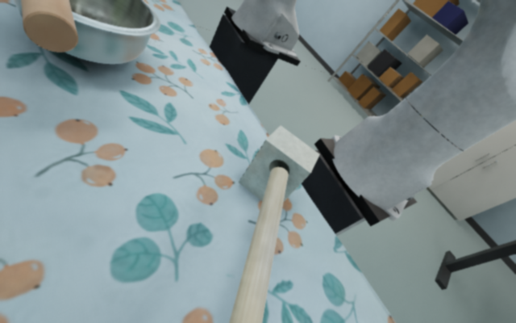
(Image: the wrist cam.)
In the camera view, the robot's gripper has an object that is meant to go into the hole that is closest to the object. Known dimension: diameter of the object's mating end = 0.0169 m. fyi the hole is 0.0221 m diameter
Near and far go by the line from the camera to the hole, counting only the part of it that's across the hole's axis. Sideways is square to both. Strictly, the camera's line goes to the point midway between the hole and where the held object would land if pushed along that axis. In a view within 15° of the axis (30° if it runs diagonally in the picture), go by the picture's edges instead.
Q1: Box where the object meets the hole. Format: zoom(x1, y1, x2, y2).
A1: zoom(240, 130, 340, 230)
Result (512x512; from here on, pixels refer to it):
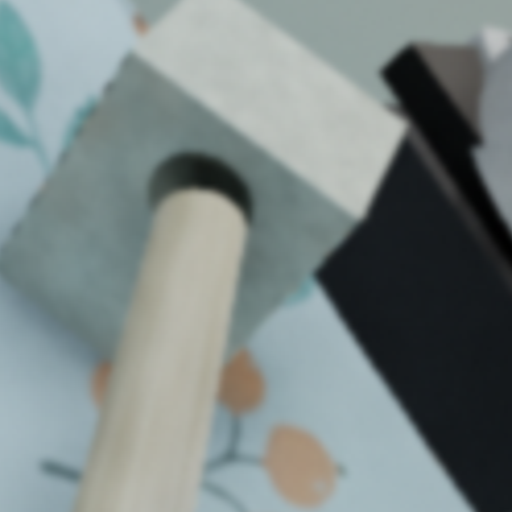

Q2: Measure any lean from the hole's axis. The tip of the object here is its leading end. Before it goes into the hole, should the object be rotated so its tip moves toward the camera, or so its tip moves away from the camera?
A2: It should be rotated so its tip moves away from the camera.

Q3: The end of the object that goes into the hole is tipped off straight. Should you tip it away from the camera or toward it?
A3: away

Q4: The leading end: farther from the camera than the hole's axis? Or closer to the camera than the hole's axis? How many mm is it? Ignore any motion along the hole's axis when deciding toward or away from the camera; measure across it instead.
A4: closer, 6.3 mm

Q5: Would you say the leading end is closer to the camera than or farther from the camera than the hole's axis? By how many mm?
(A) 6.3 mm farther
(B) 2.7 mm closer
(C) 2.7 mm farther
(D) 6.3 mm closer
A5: D

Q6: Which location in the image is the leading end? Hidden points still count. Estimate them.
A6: (200, 222)

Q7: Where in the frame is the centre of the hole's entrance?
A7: (199, 202)

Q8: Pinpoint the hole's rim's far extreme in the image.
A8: (174, 238)

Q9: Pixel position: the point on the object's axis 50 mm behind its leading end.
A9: (152, 433)

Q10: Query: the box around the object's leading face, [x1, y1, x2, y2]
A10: [155, 186, 246, 257]

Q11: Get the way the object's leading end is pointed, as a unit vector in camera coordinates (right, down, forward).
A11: [0.22, -0.59, 0.78]

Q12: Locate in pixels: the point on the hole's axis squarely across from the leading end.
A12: (174, 237)

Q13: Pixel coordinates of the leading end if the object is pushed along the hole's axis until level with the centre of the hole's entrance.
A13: (224, 188)

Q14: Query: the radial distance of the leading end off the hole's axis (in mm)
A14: 6.8 mm
